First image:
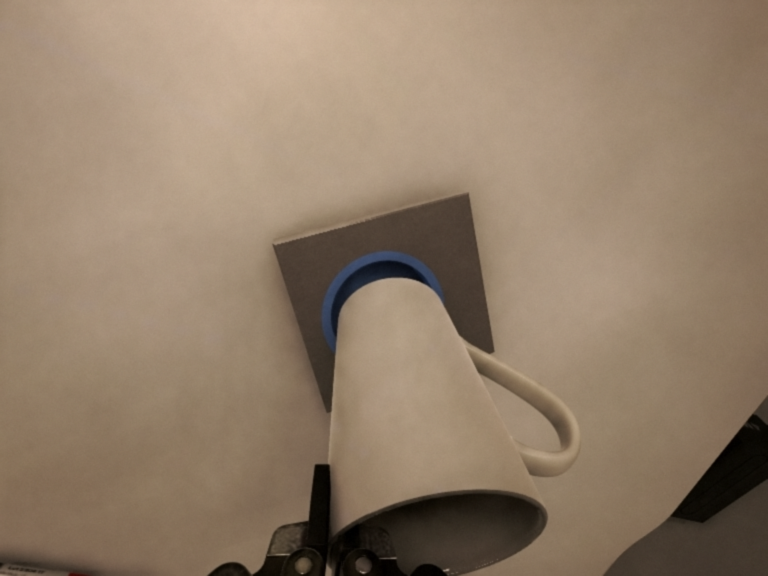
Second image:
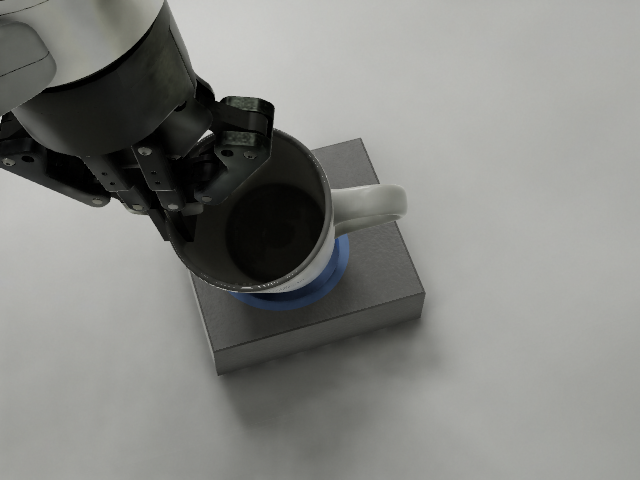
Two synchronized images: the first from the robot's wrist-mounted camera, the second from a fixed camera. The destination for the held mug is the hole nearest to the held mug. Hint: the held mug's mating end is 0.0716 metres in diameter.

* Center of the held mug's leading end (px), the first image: [391, 320]
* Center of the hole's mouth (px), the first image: [385, 314]
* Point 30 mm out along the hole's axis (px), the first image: [398, 328]
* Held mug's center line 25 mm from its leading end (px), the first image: [397, 348]
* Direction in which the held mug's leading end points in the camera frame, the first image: [-0.12, -0.59, 0.80]
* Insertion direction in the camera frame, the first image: [-0.26, -0.21, 0.94]
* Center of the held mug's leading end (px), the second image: [278, 236]
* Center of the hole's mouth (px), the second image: [279, 248]
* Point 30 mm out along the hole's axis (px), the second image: [278, 223]
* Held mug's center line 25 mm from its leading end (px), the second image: [273, 231]
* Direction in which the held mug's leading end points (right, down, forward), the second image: [0.09, 0.11, 0.99]
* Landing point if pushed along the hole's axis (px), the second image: [279, 248]
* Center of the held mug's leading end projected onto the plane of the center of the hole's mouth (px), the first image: [385, 314]
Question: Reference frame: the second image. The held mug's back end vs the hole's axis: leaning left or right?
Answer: Left
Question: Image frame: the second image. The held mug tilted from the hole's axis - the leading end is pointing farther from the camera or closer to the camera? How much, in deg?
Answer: 24° farther
